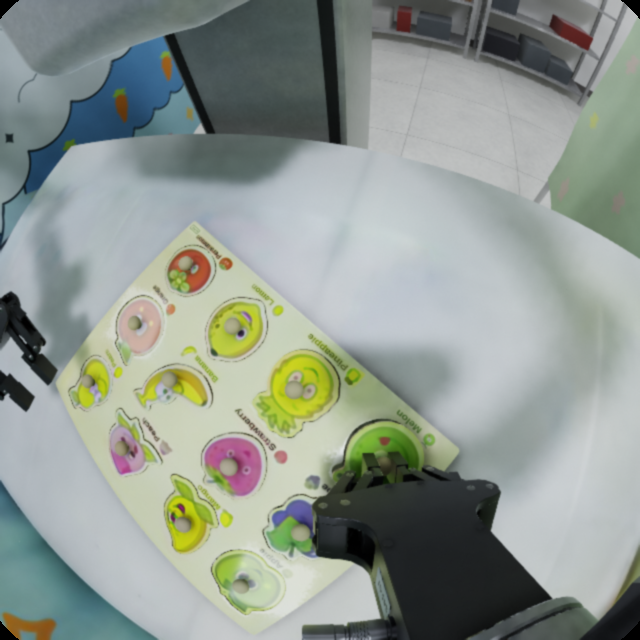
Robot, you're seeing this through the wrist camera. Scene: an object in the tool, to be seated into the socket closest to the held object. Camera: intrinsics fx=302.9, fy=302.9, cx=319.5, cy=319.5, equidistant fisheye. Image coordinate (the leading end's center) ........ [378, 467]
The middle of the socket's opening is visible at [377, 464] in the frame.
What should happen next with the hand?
Tilt the object's tail end 6.2° to the left and 7.7° toward the top of the picture, pivoting on its leading end. Move the object 0.8 mm toward the top of the picture. Then slide it straight in.
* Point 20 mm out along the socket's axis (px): [380, 469]
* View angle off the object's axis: 21.1°
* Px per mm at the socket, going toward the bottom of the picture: 1.4
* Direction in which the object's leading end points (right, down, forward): [-0.03, 0.19, 0.98]
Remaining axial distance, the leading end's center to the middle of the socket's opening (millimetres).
Can't tell exactly from nearly end-on: about 0 to 12 mm. A look from the side would settle it.
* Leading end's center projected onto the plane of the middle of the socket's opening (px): [377, 465]
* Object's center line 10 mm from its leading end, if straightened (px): [380, 469]
